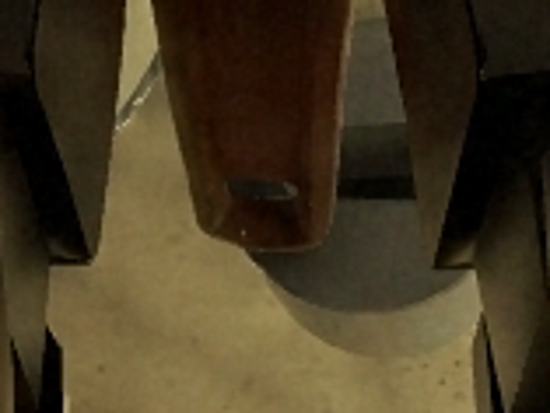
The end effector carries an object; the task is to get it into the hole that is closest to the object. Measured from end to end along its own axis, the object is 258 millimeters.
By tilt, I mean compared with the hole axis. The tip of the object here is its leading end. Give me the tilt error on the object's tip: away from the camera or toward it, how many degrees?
Away from the camera, 3.6°
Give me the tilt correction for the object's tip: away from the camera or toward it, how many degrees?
Toward the camera, 3.6°
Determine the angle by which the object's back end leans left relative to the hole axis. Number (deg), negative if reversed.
-9.7
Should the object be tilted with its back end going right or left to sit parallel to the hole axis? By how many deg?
9.7 degrees left
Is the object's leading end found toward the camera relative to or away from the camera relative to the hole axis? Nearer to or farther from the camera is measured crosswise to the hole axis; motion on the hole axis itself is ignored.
toward
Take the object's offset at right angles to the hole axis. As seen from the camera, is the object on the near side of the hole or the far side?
near
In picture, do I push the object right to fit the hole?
Yes
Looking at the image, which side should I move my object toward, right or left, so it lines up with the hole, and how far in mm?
Right, 18.3 mm
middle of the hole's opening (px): [360, 163]
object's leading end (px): [264, 230]
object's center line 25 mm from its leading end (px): [262, 170]
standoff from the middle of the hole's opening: 3.1 mm
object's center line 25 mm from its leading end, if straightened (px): [229, 171]
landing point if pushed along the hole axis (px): [267, 237]
